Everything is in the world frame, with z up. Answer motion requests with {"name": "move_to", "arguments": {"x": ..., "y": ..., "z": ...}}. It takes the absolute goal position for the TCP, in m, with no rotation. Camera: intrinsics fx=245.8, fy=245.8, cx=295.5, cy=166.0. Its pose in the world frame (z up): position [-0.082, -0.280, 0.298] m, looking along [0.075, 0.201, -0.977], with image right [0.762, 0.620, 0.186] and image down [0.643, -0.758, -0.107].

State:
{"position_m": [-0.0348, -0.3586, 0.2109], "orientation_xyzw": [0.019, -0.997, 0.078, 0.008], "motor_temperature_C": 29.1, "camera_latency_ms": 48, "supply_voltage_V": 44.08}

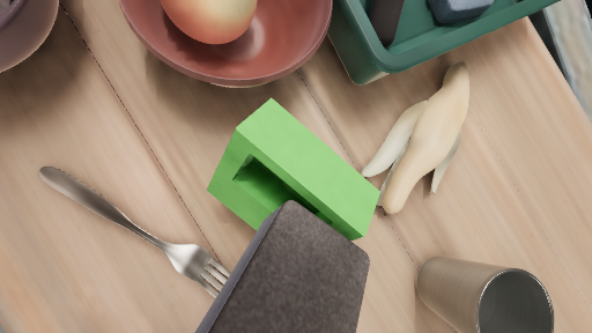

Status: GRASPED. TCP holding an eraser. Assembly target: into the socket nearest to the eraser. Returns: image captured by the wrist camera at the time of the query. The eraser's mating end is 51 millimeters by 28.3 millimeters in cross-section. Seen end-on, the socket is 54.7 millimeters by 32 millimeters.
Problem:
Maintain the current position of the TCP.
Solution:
{"name": "move_to", "arguments": {"x": -0.0348, "y": -0.3586, "z": 0.2109}}
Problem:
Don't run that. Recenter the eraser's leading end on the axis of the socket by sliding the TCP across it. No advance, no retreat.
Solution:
{"name": "move_to", "arguments": {"x": -0.0605, "y": -0.3615, "z": 0.2056}}
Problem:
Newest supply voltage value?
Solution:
44.08 V
